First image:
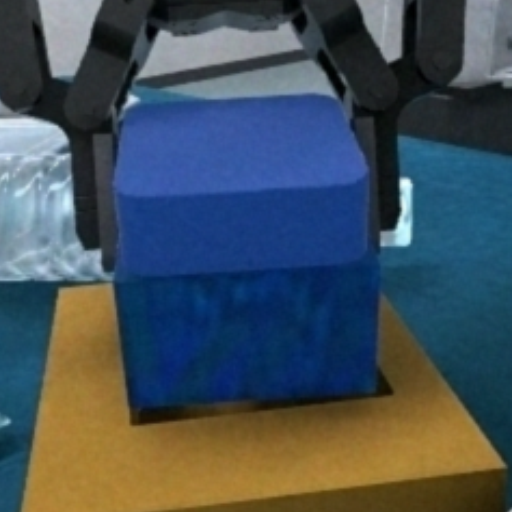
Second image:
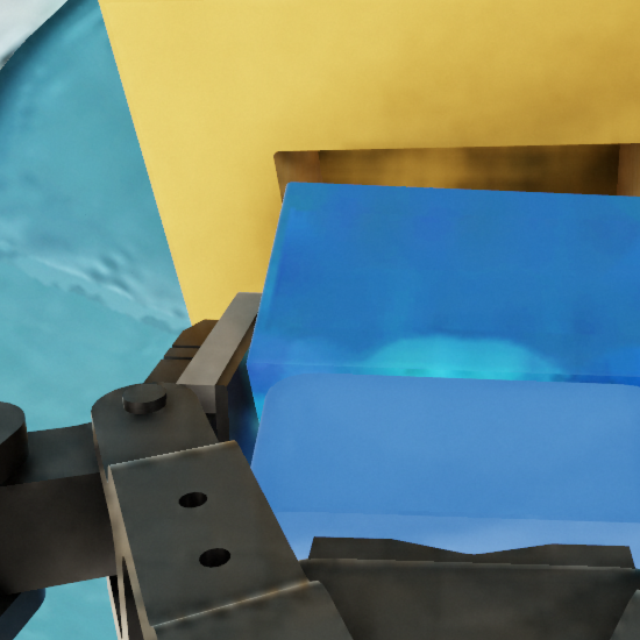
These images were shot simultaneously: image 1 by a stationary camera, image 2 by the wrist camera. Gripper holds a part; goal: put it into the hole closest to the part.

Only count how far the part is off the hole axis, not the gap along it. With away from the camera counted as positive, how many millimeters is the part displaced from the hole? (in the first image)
1 mm
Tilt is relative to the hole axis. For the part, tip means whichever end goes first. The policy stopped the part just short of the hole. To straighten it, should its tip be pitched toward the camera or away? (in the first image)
Its tip should be pitched toward the camera.
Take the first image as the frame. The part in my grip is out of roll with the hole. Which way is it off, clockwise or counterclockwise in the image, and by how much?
Clockwise, by 5°.
